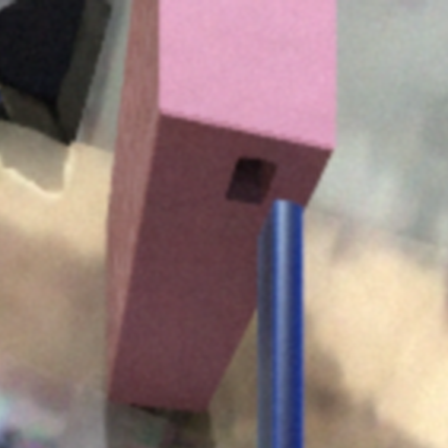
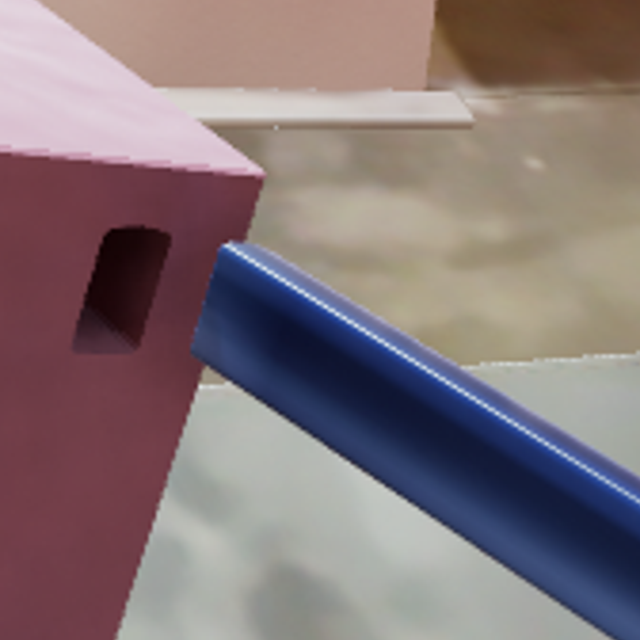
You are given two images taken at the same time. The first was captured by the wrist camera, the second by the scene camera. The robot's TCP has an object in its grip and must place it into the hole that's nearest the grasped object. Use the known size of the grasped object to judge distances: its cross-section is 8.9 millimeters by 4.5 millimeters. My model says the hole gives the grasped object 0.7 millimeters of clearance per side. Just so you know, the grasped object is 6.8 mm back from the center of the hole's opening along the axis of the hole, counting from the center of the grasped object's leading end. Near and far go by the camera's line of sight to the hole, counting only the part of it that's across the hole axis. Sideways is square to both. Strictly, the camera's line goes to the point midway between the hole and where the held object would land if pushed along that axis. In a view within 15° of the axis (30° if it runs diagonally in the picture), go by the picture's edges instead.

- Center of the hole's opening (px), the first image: (251, 181)
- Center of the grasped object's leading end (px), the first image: (280, 221)
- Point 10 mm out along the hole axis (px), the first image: (251, 250)
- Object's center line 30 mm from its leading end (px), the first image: (280, 421)
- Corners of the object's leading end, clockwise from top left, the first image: (274, 196), (305, 204), (285, 245), (256, 238)
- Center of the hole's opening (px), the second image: (122, 290)
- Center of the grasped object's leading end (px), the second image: (228, 300)
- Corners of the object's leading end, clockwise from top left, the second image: (220, 238), (270, 245), (237, 360), (186, 355)
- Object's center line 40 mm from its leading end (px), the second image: (605, 541)
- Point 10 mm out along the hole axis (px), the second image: (200, 356)
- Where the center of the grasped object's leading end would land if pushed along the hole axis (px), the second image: (175, 256)
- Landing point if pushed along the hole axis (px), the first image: (280, 173)

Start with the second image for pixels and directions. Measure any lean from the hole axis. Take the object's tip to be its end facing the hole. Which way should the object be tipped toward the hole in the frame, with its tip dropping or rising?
rising

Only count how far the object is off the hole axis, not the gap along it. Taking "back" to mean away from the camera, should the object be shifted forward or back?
forward

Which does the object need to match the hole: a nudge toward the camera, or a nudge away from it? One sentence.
It needs a nudge toward the camera.

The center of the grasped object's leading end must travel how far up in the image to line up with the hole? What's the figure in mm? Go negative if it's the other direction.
-4.3

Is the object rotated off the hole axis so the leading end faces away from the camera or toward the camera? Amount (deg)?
Away, 4°

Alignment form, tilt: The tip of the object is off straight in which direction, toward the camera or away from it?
The tip is off straight by 4° away from the camera.
